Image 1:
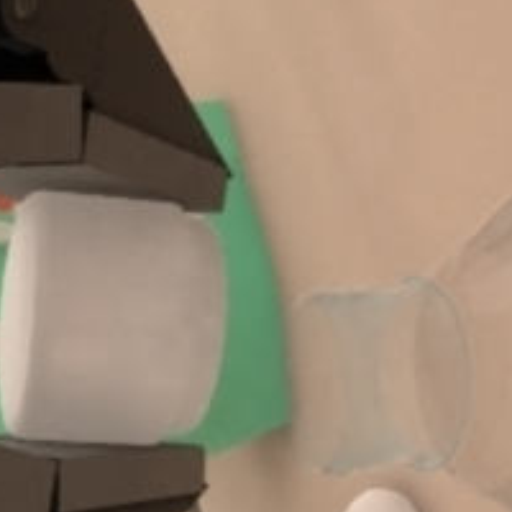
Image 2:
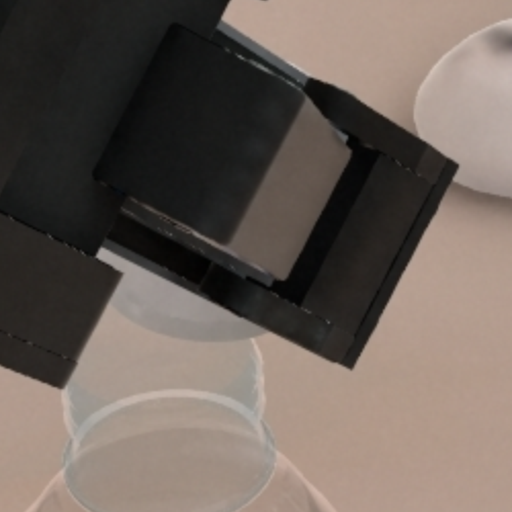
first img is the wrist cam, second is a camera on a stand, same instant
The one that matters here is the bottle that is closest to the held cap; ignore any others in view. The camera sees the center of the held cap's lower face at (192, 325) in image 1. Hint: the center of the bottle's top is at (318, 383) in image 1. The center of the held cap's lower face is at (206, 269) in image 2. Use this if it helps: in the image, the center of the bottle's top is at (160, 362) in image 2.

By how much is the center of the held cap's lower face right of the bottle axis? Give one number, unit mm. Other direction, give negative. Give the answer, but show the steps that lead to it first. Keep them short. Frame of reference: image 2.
Leading end at (206, 269), bottle at (160, 362)
Gap along the axis ≈ 18.5 mm
Pushed straight on, it lands at (215, 385)
Its miss has a component of 52.8 px right
Scale that way ≈ 7.63 px/mm
Offset = 52.8 / 7.63 = 6.9 mm
So: 6.9
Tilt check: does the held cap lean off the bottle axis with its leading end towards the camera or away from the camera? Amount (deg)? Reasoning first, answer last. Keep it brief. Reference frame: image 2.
If it were straight, the held cap would be seen about 56° from end-on
It's seen about 51° from end-on
Its tail end leans 56 - 51 = 5° towards the camera, so its leading end points away from the camera
So: 5° away
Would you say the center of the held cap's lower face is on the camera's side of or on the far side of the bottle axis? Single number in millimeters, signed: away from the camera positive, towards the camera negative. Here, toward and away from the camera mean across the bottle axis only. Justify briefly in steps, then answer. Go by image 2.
Image 2: leading end at (206, 269), bottle at (160, 362)
Image 1: leading end at (192, 325), bottle at (318, 383)
Let g be the gap along the axis, d the offset away from image 2's camera, and s the offset to the right in image 2
s ≈ 6.9 mm
In image 2 it looks 11.1 mm out along the axis: 0.81 g + 0.59 d - 0.01 s = 11.1
In image 1 it looks -9.3 mm across the axis (down is positive): 0.6 d - 0.8 s = -9.3
Solving: g = 18.4 mm, d = -6.3 mm
So: -6.3
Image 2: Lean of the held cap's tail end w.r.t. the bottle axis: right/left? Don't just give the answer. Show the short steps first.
Leading end at (206, 269)
10 mm back along its center line: (210, 207)
If it were straight, that would be at (201, 203)
The difference has a component of 9.1 px right
At about 8.02 px/mm, that's 9.1 / 8.02 = 1.1 mm
Its tail end leans asin(1.1 / 10) = 6° that way, so its leading end points left
So: Right
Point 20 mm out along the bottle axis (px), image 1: (185, 396)
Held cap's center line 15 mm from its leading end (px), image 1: (84, 317)
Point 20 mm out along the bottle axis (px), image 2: (148, 236)
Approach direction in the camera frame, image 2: [0.04, 0.82, 0.57]
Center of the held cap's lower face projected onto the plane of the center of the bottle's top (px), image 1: (315, 317)
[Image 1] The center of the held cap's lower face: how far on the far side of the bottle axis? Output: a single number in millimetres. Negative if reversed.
-0.6
